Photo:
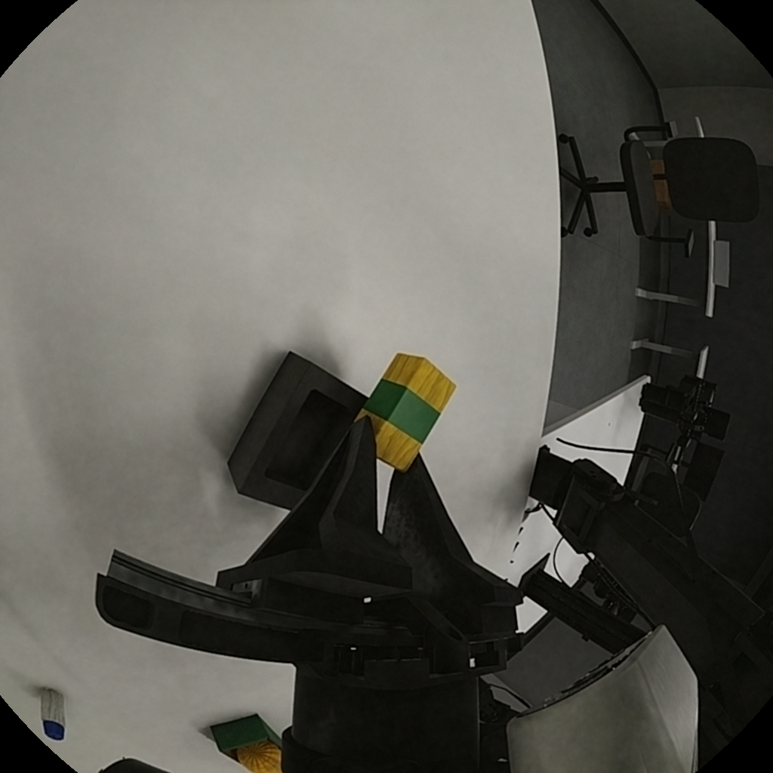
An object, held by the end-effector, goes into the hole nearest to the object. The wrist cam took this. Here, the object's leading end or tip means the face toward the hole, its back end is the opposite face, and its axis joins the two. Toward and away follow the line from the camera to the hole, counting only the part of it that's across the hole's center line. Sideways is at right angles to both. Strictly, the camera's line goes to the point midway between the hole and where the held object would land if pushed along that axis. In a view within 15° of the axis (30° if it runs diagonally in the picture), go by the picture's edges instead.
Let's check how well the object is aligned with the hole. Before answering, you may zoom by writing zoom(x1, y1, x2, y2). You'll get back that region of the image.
zoom(190, 260, 490, 560)
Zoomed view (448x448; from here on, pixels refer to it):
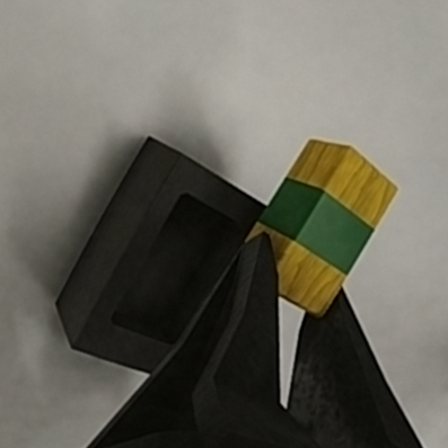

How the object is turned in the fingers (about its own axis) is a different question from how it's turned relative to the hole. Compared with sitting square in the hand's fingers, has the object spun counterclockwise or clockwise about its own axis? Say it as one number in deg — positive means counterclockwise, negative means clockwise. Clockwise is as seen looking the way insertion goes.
0

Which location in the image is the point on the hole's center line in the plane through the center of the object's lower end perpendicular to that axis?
[191, 288]

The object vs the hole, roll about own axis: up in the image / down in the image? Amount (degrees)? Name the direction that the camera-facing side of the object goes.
Up, 3 degrees

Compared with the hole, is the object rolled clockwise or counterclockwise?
Clockwise

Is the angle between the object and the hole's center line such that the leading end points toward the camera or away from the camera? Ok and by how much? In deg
Away, 6 degrees

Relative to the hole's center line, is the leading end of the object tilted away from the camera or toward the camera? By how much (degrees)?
Away, 6 degrees

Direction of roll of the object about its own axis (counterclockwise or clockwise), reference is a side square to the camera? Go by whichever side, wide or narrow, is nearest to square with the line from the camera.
Clockwise

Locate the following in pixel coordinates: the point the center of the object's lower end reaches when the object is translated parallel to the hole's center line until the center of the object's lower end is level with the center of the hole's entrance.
[278, 207]

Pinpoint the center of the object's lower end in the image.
[297, 217]

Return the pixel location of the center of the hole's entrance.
[177, 273]

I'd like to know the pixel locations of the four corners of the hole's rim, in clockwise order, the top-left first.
[182, 190], [245, 226], [174, 346], [108, 322]

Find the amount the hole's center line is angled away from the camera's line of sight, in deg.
32 degrees

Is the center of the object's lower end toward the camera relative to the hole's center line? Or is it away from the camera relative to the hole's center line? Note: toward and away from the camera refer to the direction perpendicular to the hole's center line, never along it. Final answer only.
Away

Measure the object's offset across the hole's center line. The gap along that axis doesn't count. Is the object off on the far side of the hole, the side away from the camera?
Yes

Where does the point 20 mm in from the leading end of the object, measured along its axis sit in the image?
[333, 233]

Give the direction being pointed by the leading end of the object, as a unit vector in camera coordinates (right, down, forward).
[-0.50, -0.18, 0.85]

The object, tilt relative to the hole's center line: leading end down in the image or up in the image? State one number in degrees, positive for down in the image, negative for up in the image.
1

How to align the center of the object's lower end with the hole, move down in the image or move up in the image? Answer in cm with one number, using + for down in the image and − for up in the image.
3.64

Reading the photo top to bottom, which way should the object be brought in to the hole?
Toward the bottom
